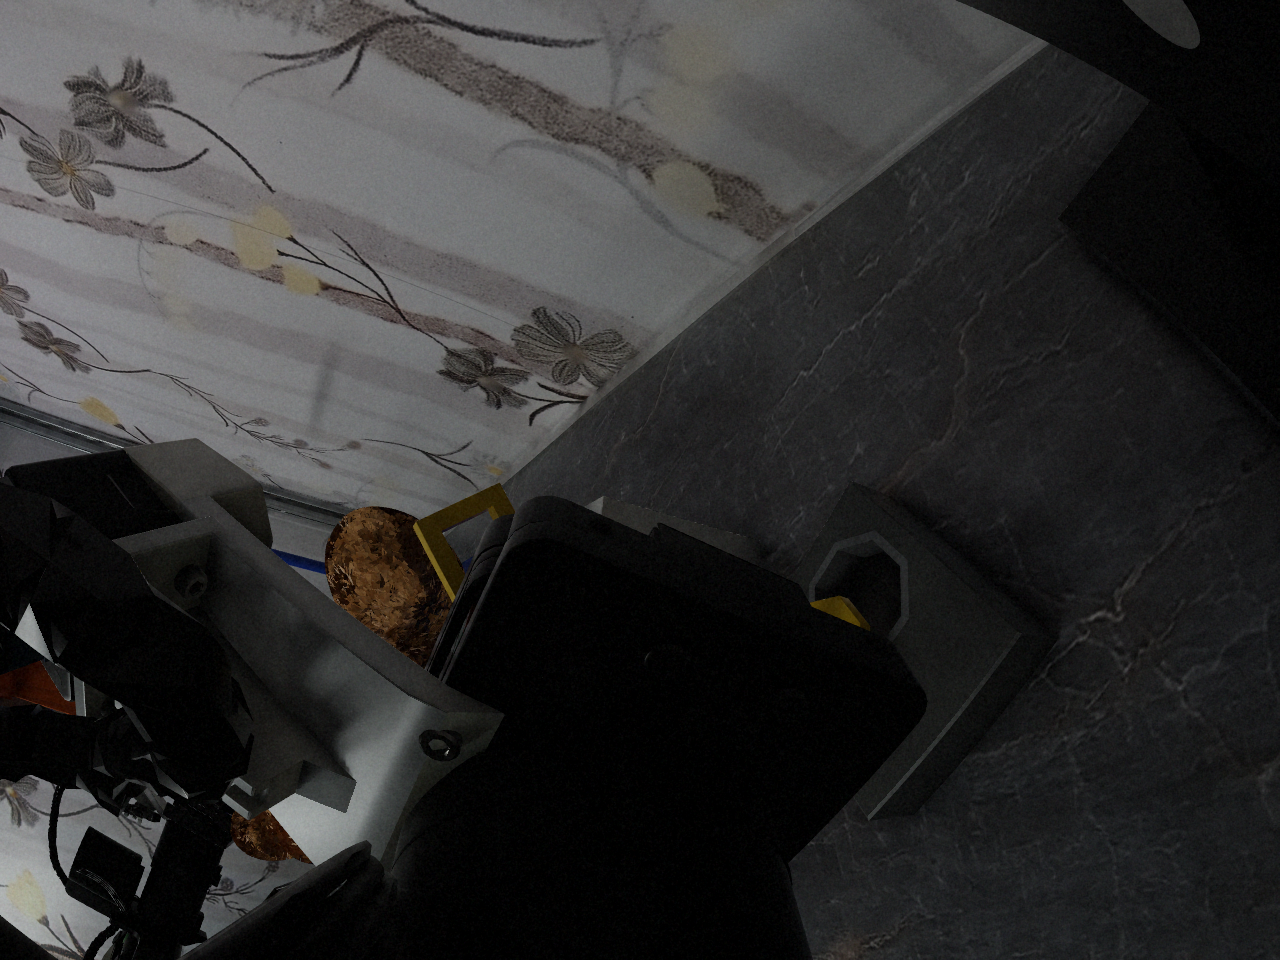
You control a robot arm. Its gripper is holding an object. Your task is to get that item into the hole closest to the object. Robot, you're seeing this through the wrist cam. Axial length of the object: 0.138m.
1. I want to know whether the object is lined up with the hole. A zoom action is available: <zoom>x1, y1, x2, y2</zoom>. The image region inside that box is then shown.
<zoom>600, 490, 1020, 910</zoom>
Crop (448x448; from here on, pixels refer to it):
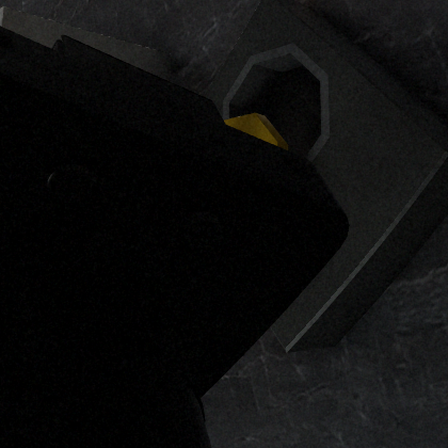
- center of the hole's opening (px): x=272, y=117
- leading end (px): x=242, y=177
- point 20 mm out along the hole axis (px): x=228, y=107
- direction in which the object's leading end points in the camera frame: [0.86, 0.35, 0.36]
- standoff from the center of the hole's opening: 6 mm
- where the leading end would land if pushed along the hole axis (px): x=255, y=179
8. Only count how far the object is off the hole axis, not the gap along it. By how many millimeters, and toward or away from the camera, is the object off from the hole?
2 mm away from the camera.
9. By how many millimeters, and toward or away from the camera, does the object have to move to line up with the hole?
2 mm toward the camera.
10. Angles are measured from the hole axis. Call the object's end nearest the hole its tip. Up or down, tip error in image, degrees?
Down 5°
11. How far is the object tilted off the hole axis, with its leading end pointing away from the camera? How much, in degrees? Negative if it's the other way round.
-4
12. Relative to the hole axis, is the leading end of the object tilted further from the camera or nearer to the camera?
nearer
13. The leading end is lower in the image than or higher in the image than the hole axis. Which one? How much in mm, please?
lower, 20 mm
